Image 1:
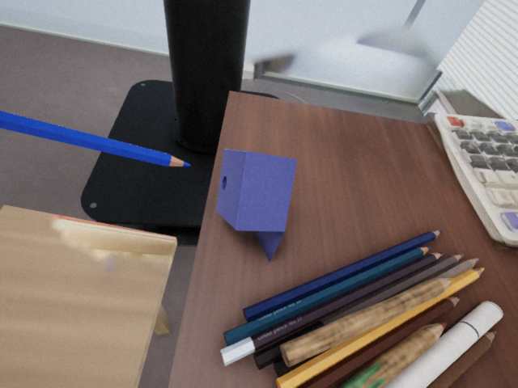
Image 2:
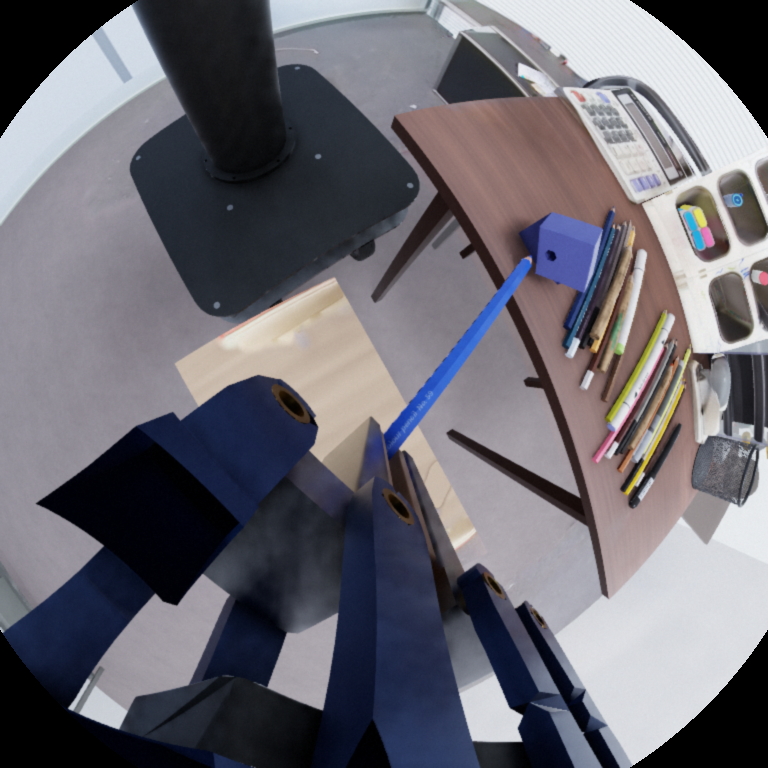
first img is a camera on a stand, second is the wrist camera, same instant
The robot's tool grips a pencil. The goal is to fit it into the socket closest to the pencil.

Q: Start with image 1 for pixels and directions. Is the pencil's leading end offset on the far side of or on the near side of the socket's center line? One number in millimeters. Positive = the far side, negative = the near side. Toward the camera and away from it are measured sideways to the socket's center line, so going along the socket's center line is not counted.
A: 6.7

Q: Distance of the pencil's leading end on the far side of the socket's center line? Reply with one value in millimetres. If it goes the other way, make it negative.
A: 6.7

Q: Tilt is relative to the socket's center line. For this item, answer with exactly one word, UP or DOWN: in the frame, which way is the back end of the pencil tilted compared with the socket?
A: UP

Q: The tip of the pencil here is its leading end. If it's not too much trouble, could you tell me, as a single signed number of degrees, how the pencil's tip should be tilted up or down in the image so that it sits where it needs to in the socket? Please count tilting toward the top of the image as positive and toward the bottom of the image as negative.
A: +6°

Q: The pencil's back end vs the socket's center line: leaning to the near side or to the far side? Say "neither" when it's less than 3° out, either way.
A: near side
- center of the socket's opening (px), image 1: [224, 182]
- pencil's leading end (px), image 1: [190, 165]
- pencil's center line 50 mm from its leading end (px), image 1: [81, 139]
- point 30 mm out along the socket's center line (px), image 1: [167, 177]
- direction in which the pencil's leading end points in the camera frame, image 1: [0.84, 0.18, 0.52]
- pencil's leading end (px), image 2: [531, 256]
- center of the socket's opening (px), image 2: [550, 255]
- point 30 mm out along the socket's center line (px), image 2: [534, 278]
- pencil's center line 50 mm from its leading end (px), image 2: [503, 295]
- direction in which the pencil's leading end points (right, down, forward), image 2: [0.60, -0.66, 0.45]
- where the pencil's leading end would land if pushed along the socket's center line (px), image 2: [541, 243]
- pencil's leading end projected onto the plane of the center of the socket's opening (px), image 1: [222, 169]
